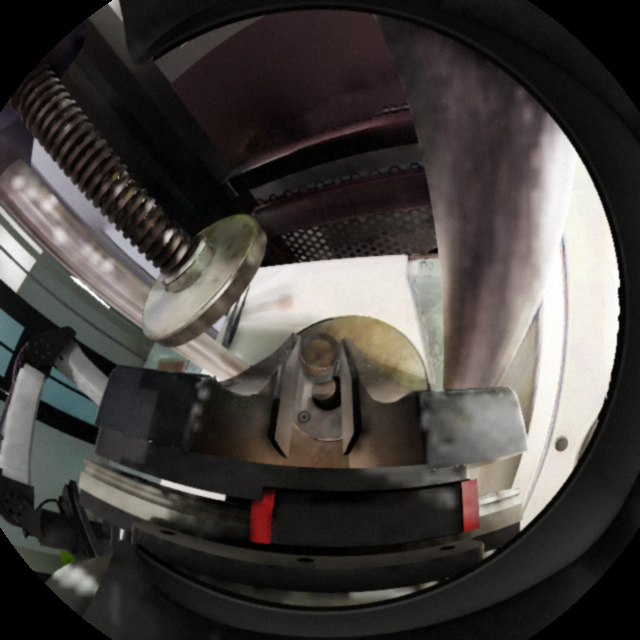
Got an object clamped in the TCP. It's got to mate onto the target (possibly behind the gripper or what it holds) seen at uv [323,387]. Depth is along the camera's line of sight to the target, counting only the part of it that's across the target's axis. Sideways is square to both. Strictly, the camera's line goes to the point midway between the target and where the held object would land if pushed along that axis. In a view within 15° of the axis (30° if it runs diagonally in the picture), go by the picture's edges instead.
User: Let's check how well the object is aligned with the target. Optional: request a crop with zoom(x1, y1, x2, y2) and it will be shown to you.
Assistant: zoom(280, 330, 380, 430)
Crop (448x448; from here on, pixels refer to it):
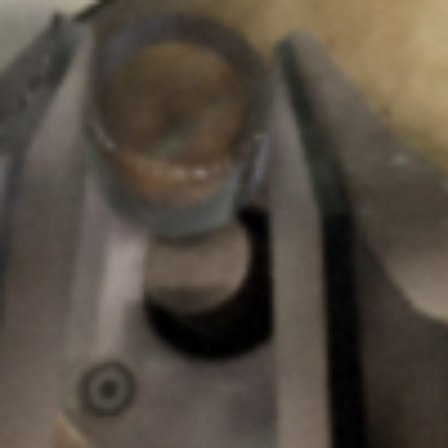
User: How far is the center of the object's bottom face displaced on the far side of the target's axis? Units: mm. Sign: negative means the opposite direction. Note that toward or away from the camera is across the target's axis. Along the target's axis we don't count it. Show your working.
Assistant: Leading end at [173, 153], target at [194, 258]
Gap along the axis ≈ 28.0 mm
Pushed straight on, it lands at [247, 224]
Its miss has a component of 17.0 px nearer to the camera
Scale that way ≈ 5.57 px/mm
Offset = 17.0 / 5.57 = 3.1 mm
Answer: -3.1
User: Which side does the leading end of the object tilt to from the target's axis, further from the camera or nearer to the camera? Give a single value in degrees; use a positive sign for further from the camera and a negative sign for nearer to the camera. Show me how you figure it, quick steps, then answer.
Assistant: Leading end at [173, 153]
10 mm back along its center line: [174, 118]
If it were straight, that would be at [141, 121]
The difference has a component of 17.7 px nearer to the camera
At about 6.31 px/mm, that's 17.7 / 6.31 = 2.8 mm
Its tail end leans asin(2.8 / 10) = 16° that way, so its leading end points further from the camera
Answer: 16
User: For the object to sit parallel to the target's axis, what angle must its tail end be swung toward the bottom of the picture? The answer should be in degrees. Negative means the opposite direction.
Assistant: 18
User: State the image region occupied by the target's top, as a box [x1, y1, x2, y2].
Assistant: [140, 203, 250, 314]
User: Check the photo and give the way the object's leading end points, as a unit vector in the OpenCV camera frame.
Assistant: [-0.02, 0.59, 0.81]
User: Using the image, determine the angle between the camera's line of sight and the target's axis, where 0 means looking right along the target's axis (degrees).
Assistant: 31
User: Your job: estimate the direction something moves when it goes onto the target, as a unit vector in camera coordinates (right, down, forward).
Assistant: [0.40, 0.53, 0.75]
